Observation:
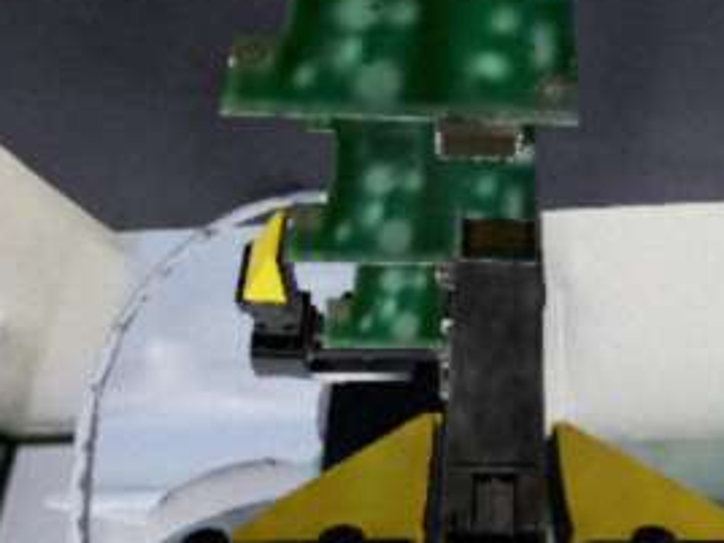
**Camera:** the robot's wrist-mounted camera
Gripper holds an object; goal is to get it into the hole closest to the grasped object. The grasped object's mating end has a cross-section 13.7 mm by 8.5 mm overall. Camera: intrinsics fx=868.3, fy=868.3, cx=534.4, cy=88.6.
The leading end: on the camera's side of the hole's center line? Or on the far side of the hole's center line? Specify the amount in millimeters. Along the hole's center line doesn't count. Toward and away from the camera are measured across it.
9.9 mm to the camera's side
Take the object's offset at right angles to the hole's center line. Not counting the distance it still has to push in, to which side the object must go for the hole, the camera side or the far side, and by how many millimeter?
To the far side, 9.9 mm.
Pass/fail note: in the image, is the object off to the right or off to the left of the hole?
Off to the right
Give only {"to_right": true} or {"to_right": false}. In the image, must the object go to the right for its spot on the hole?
{"to_right": false}
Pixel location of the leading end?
[498, 214]
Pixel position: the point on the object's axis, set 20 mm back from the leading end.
[496, 332]
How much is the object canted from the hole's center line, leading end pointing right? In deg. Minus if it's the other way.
1
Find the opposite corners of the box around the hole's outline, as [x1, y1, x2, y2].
[440, 131, 518, 158]
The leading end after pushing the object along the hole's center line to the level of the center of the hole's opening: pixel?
[499, 119]
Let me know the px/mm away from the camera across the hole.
2.5
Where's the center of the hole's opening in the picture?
[478, 145]
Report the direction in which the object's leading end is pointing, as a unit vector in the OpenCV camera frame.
[-0.01, -0.80, 0.60]
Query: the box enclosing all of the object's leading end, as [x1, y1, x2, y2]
[456, 199, 542, 227]
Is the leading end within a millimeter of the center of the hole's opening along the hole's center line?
No
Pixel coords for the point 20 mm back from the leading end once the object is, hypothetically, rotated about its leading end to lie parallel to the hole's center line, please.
[497, 336]
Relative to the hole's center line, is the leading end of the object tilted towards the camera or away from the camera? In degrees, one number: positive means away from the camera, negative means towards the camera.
6
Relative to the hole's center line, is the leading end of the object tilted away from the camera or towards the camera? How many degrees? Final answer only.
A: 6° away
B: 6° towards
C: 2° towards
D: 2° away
A
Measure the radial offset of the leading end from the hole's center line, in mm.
10.6
